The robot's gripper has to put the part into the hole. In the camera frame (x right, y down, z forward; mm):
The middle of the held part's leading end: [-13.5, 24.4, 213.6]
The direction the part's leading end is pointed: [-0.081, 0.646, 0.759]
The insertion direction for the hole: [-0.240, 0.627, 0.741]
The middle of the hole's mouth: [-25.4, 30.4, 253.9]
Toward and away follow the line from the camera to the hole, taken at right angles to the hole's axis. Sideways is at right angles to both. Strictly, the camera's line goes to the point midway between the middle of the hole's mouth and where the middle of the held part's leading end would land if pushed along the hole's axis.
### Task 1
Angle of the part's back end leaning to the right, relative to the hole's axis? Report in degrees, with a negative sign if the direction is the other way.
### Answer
-9

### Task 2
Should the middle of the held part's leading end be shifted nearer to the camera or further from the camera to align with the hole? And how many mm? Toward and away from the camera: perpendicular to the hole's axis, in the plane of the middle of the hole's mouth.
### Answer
further, 20.3 mm

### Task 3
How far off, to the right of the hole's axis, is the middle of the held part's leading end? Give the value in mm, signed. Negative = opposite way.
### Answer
7.7
